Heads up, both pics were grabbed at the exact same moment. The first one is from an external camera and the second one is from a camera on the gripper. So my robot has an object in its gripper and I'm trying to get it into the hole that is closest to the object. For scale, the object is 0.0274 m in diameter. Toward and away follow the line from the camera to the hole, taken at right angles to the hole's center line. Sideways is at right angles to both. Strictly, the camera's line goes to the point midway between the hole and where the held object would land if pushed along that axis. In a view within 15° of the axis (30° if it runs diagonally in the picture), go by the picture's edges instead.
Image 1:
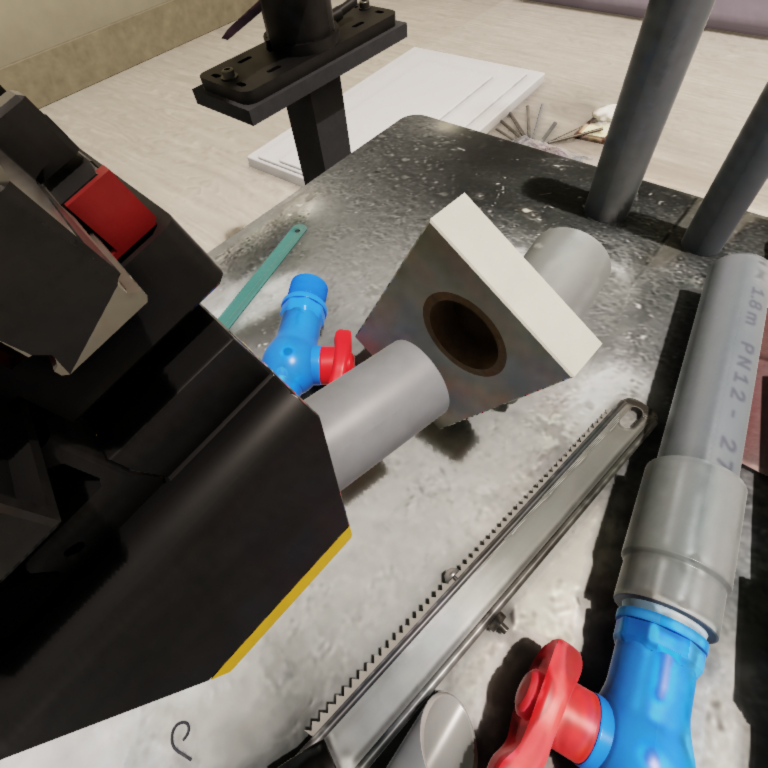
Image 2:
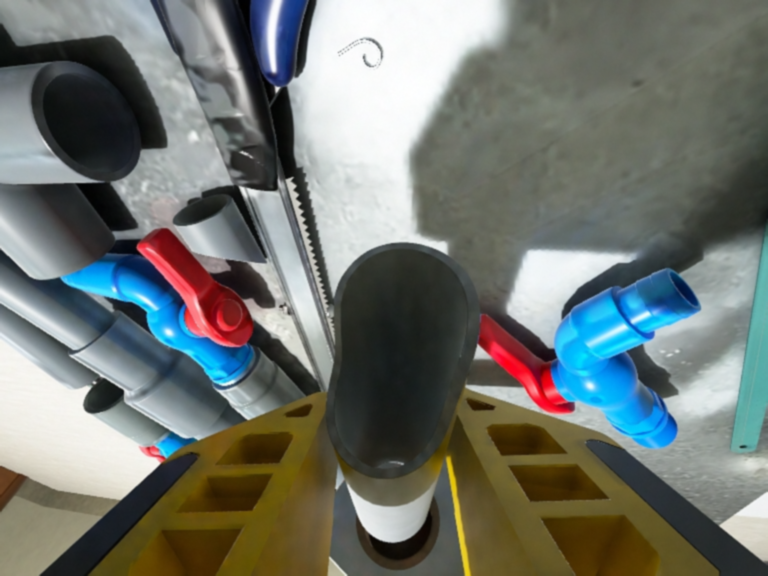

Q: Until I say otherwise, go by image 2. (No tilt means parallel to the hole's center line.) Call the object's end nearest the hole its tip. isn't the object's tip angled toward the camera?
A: no
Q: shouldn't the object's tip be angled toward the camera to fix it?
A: yes
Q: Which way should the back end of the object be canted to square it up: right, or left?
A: It should be canted left.
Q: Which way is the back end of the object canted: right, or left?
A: It's canted right.
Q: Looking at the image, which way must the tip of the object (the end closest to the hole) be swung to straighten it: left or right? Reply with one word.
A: right
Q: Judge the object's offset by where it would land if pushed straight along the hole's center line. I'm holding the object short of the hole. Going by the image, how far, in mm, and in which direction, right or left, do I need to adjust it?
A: 1 mm, left
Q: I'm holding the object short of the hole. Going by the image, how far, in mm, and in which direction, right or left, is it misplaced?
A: 1 mm, right
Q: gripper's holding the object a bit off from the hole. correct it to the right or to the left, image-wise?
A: to the left
